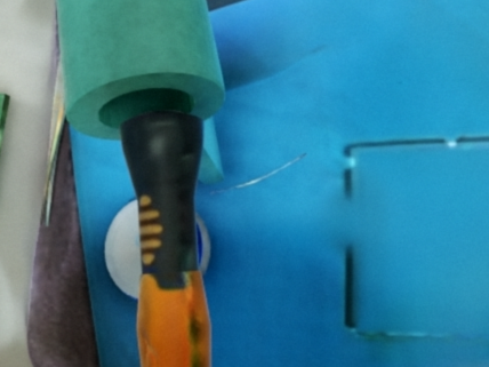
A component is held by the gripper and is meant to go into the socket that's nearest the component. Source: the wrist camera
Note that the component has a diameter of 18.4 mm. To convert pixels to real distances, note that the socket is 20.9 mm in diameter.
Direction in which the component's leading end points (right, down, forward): [-0.06, -1.00, 0.04]
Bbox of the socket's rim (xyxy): [97, 87, 195, 130]
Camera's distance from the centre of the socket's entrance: 12.1 cm
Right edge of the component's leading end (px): [199, 114]
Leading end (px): [161, 116]
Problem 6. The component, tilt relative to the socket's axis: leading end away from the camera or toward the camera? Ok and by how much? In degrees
Toward, 6°
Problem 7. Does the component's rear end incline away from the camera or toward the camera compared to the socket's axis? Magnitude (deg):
Away, 6°
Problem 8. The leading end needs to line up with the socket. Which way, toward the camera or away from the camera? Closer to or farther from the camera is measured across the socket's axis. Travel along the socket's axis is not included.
Toward
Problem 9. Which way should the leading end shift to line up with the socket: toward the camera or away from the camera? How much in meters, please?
Toward, 0.0016 m
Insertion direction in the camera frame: [-0.15, -0.98, 0.15]
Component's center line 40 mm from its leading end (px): [172, 304]
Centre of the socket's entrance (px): [146, 110]
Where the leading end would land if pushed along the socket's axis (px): [160, 111]
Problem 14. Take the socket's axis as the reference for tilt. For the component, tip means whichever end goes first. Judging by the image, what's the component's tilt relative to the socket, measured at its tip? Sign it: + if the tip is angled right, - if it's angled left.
5°
